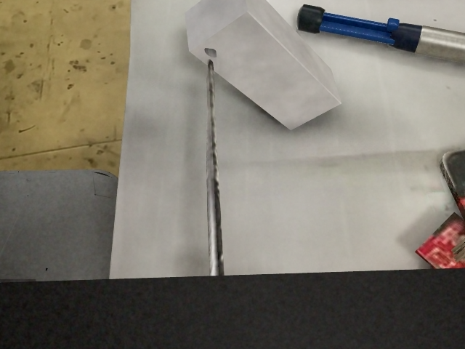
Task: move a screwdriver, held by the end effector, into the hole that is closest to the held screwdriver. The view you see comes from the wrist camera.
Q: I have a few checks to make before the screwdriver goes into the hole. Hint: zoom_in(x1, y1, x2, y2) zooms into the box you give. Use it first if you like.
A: zoom_in(160, 10, 260, 110)
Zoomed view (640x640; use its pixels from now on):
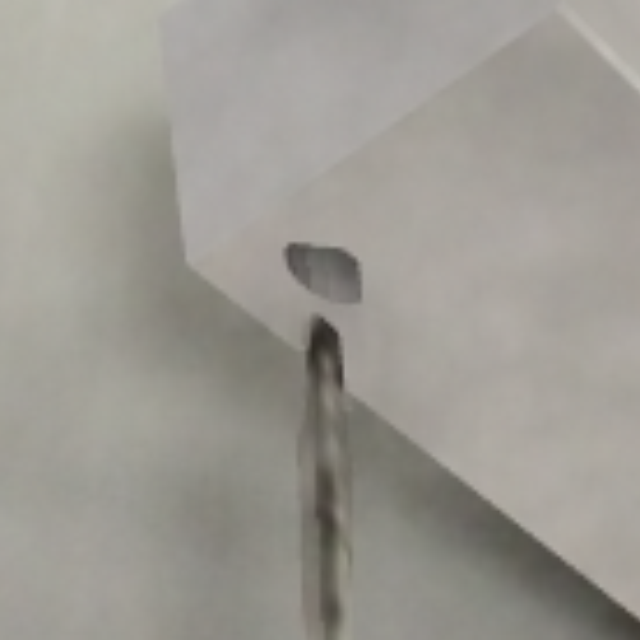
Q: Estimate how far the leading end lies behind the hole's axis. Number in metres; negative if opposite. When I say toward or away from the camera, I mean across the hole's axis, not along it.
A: 0.0043
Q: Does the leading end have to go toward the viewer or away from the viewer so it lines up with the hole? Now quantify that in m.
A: 0.0043 m toward
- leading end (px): (324, 324)
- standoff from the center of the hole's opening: 0.0008 m
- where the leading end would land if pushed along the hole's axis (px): (322, 315)
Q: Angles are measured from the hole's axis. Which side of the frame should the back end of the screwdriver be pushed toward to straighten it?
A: Right
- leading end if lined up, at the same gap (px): (329, 279)
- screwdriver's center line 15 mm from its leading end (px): (326, 478)
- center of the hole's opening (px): (327, 271)
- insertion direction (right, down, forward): [-0.13, -0.85, 0.51]
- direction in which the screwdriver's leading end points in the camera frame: [-0.04, -0.84, 0.54]
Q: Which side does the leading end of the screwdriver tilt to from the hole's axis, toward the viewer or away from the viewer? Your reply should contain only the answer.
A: away
